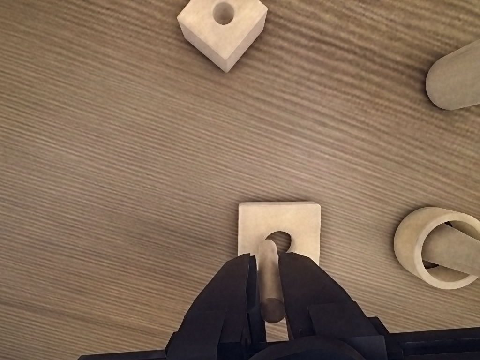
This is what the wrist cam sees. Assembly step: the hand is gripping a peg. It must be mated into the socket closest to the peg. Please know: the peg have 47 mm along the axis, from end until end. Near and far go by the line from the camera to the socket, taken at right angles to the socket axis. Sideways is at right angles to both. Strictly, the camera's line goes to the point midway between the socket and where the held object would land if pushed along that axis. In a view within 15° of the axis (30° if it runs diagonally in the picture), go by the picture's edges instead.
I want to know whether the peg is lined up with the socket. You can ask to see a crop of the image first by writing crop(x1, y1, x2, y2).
crop(220, 190, 330, 300)
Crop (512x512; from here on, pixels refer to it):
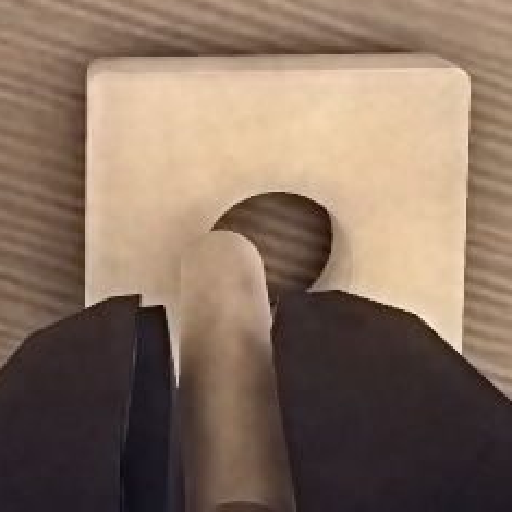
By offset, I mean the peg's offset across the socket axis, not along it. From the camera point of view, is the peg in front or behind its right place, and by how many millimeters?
In front, 4.7 mm
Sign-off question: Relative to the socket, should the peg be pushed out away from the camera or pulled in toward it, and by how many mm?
Out away from the camera, 4.7 mm
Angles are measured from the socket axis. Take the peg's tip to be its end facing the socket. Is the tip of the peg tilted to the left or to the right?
The tip is tilted to the right.
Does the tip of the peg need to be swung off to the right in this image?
No.
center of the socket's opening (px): (277, 269)
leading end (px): (221, 266)
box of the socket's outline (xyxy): [199, 193, 354, 344]
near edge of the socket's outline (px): (245, 200)
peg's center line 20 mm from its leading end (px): (228, 360)
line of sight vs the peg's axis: 24°
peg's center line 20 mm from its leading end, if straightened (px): (253, 348)
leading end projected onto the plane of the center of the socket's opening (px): (216, 252)
